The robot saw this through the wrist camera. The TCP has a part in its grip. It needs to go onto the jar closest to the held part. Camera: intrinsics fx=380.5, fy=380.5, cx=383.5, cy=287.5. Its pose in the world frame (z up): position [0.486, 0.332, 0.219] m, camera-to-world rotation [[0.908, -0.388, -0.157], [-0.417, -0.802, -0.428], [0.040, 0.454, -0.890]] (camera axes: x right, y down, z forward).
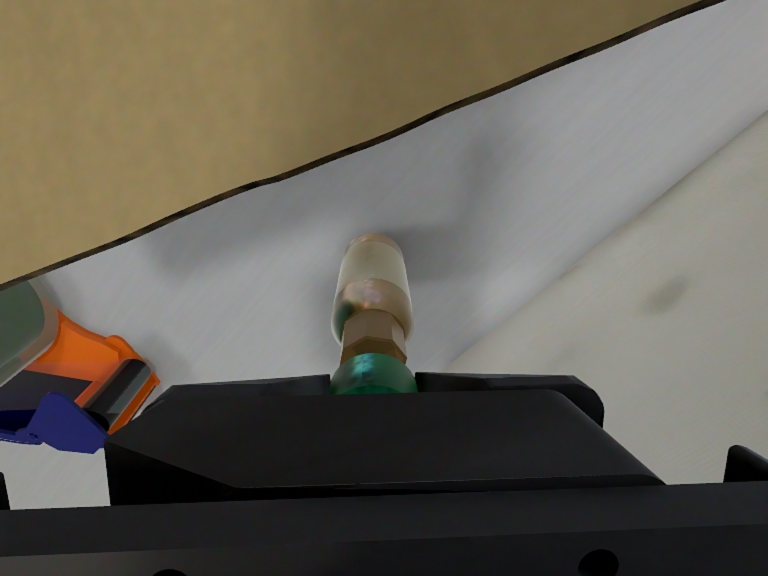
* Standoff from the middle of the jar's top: 12 mm
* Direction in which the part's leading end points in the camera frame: [-0.04, -0.29, 0.95]
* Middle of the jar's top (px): [372, 363]
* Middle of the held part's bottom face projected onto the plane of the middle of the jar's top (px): [373, 371]
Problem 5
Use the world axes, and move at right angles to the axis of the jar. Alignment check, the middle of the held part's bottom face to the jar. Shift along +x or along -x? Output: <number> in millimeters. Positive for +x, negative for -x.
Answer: +1
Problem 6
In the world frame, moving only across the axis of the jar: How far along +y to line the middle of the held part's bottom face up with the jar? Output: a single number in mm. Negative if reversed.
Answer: +3
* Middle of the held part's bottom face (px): [373, 391]
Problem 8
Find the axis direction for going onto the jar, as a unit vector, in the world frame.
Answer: [0.00, 0.00, -1.00]
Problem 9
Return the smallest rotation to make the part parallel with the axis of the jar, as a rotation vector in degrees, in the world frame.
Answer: [9, -4, 0]
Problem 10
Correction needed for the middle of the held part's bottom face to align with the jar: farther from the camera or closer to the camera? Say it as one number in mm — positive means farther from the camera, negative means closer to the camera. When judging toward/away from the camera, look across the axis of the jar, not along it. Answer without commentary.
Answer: -4
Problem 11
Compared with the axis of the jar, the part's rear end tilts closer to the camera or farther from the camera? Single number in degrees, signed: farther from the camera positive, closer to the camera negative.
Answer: -10
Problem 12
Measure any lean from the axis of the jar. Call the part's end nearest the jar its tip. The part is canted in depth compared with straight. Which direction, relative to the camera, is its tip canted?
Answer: Away from the camera
